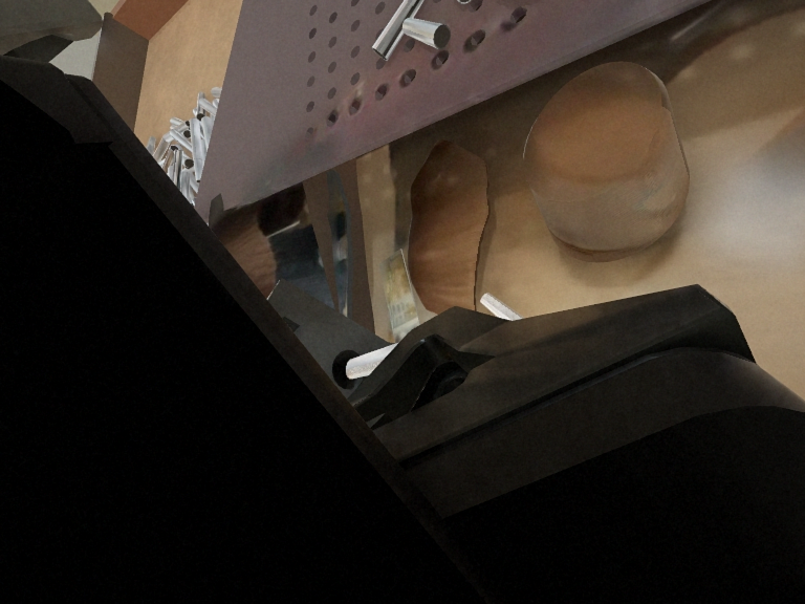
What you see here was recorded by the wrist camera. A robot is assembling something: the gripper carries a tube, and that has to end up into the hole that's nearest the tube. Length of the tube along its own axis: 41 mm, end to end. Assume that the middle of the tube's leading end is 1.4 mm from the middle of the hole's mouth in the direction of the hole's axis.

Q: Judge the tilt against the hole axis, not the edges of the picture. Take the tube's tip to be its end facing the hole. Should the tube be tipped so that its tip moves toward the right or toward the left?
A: Its tip should move toward the right.
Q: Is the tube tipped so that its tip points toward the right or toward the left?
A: Its tip points toward the left.
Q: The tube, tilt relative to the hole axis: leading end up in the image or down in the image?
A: Up
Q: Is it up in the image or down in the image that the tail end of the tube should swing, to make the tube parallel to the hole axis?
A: Up
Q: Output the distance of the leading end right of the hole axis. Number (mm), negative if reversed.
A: 0
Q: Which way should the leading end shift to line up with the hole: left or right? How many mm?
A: 0 mm
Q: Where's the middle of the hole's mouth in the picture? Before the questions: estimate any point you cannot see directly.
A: [348, 369]
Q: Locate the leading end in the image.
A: [351, 368]
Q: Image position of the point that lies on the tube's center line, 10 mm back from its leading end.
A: [374, 362]
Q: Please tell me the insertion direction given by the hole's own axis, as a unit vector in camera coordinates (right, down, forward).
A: [-0.51, 0.40, 0.76]
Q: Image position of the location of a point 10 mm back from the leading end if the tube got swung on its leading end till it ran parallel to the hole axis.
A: [366, 358]
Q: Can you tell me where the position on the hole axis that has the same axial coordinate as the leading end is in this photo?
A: [350, 367]
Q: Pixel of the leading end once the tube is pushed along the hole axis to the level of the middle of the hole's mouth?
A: [349, 370]
